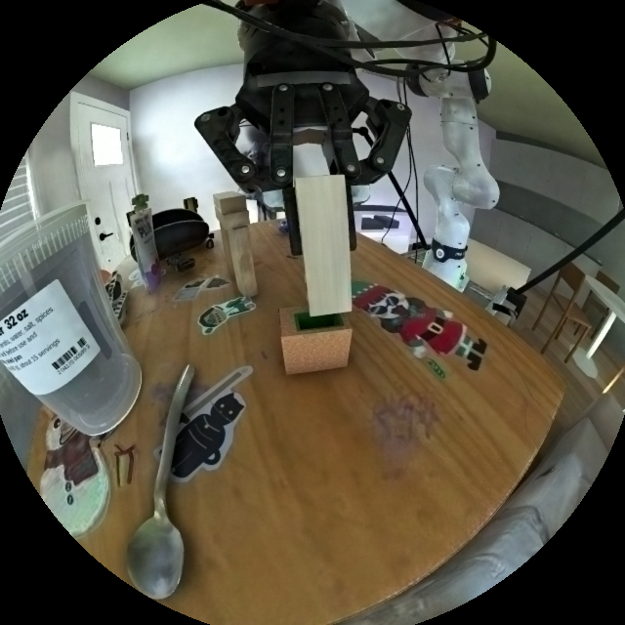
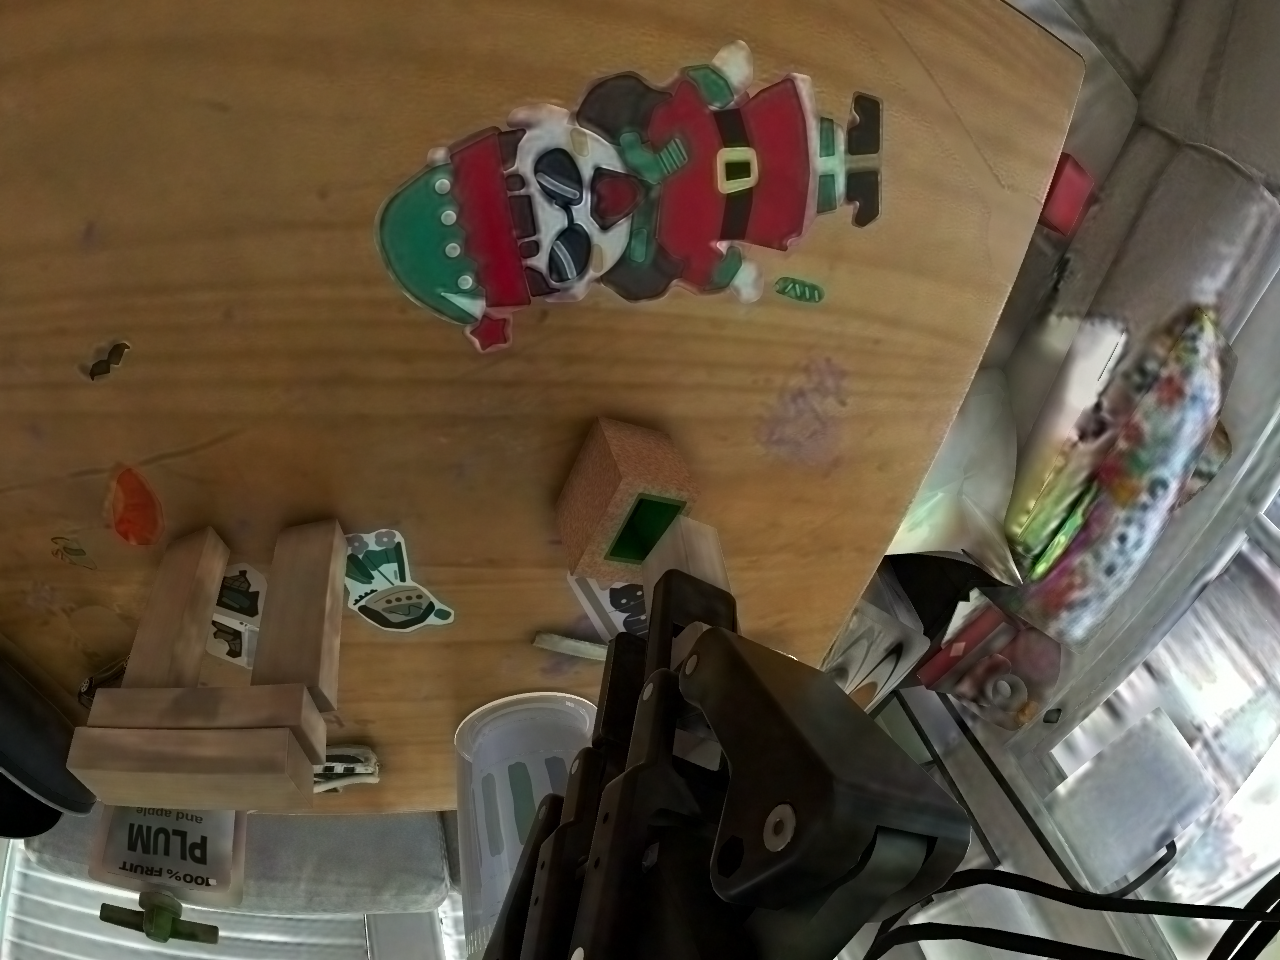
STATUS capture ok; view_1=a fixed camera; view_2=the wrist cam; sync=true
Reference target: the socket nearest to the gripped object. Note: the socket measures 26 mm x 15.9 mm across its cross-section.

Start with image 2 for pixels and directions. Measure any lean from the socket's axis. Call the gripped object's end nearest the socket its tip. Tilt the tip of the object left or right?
Left
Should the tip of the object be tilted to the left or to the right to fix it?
The tip should be tilted to the left.
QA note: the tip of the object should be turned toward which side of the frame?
Left
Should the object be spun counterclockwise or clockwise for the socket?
Counterclockwise
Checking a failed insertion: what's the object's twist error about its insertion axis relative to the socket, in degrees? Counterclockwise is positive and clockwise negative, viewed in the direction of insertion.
-3°
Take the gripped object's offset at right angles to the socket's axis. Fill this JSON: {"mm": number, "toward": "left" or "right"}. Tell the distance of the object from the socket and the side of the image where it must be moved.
{"mm": 8.0, "toward": "left"}
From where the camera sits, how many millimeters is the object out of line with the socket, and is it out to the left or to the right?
8.0 mm, to the right
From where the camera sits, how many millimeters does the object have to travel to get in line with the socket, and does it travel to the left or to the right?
8.0 mm, to the left
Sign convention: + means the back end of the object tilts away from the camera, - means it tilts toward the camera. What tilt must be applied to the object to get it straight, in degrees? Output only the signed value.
+5
